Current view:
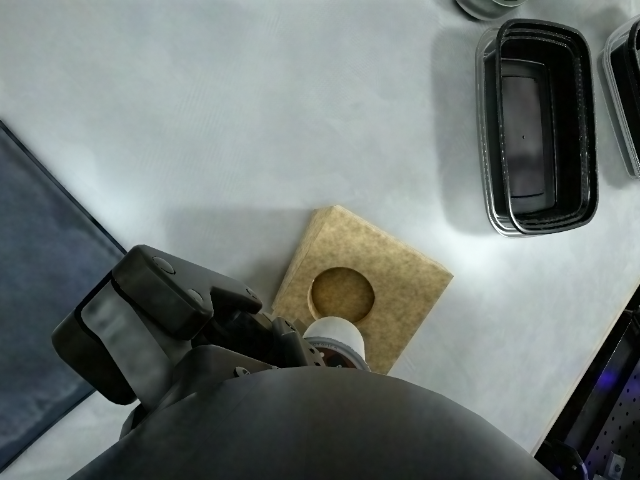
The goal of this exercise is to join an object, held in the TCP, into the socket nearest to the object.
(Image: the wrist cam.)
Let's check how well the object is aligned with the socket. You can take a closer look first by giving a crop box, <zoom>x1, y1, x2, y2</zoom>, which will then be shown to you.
<zoom>250, 200, 460, 410</zoom>
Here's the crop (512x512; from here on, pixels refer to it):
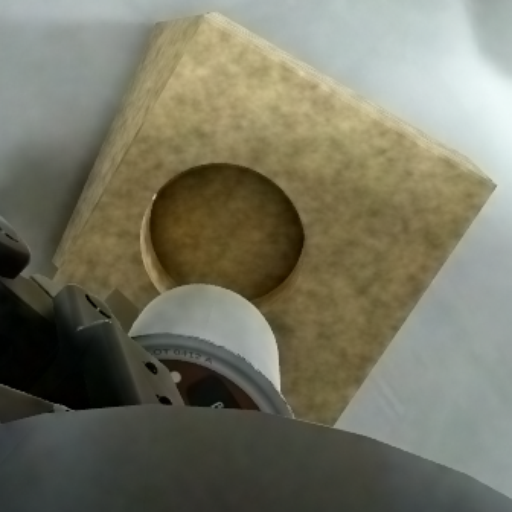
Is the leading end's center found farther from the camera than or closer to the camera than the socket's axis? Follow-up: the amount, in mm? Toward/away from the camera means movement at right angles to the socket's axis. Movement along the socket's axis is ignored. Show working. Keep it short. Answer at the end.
Leading end at (203, 353), socket at (221, 244)
Gap along the axis ≈ 20.1 mm
Pushed straight in, it lands at (212, 320)
Its miss has a component of 76.2 px farther from the camera
Scale that way ≈ 3.5 px/mm
Offset = 76.2 / 3.5 = 21.8 mm
So: Farther, 21.8 mm
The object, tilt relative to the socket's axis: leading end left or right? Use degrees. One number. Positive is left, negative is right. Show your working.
Leading end at (203, 353)
20 mm back along its center line: (192, 393)
If it were straight, that would be at (193, 392)
The difference has a component of 1.4 px left
At about 4.49 px/mm, that's 1.4 / 4.49 = 0.3 mm
Its tail end leans asin(0.3 / 20) = 1° that way, so its leading end points right
So: -1
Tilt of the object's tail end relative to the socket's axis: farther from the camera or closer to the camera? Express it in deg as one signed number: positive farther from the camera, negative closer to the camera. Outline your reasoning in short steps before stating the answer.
Leading end at (203, 353)
20 mm back along its center line: (192, 393)
If it were straight, that would be at (193, 392)
The difference has a component of 1.4 px farther from the camera
At about 4.13 px/mm, that's 1.4 / 4.13 = 0.3 mm
Its tail end leans asin(0.3 / 20) = 1° that way, so its leading end points closer to the camera
So: 1
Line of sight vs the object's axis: 27°
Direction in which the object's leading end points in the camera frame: [0.17, -0.14, 0.97]
